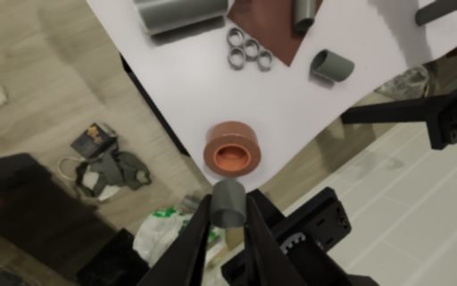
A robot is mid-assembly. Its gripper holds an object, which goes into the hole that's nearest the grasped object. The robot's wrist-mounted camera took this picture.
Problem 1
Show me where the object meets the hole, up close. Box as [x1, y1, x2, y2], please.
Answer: [160, 110, 300, 250]
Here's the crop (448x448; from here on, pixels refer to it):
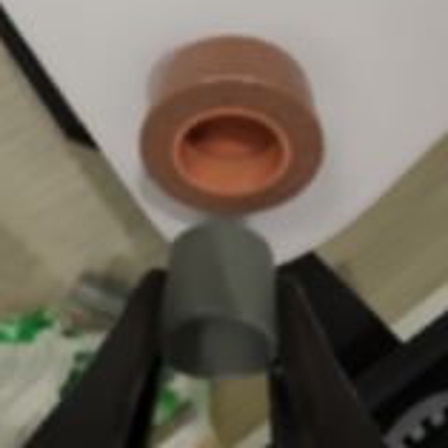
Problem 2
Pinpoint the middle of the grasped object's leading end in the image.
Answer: (220, 259)
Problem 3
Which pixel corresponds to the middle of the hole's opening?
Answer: (230, 155)
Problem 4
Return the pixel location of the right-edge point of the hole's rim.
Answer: (283, 157)
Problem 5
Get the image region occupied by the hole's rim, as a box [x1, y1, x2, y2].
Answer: [178, 114, 284, 191]
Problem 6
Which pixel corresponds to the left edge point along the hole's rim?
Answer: (178, 154)
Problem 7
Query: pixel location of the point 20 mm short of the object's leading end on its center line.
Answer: (216, 340)
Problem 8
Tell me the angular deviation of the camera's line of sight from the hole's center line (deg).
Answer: 42.9°
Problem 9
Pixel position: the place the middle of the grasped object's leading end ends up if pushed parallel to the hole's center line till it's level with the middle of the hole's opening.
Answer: (223, 181)
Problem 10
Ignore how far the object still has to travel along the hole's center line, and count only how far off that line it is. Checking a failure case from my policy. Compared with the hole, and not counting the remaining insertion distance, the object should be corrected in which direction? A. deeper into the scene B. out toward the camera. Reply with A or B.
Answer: B
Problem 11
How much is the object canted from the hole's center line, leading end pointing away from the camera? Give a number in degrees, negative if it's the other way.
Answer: 4.3
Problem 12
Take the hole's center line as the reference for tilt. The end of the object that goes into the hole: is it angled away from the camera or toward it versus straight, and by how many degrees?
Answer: Away from the camera, 4.3°
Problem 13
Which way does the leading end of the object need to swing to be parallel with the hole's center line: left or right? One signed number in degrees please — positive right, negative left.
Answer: -0.3
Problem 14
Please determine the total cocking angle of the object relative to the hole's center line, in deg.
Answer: 4.3°
